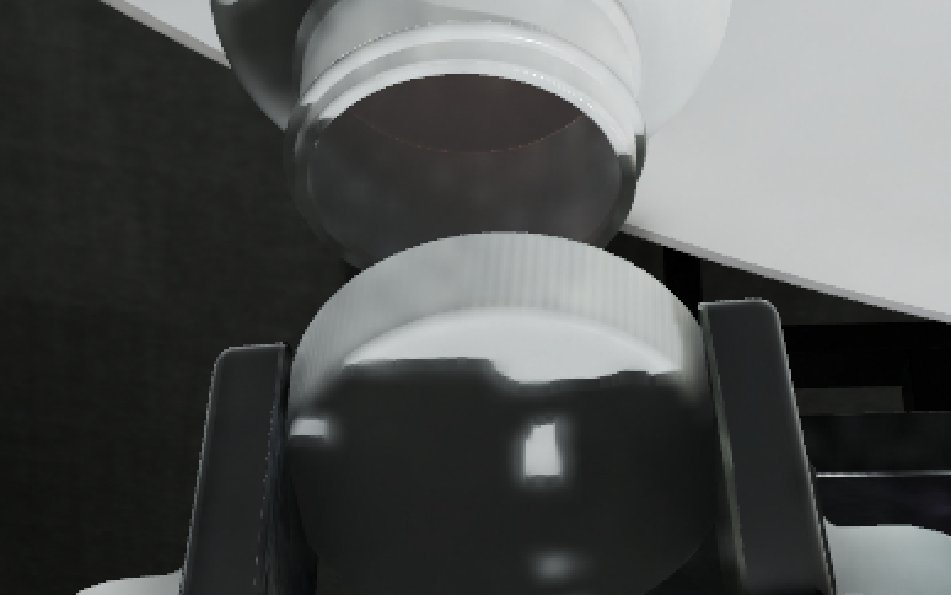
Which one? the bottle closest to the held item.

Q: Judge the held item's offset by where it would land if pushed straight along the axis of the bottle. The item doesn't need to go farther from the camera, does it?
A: No, it doesn't.
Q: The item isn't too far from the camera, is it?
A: Yes, it is.
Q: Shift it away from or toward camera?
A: Toward
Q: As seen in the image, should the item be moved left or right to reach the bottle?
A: Left
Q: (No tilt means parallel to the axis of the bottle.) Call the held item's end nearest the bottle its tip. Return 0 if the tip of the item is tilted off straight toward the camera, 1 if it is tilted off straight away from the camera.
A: 1
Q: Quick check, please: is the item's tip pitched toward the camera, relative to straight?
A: No
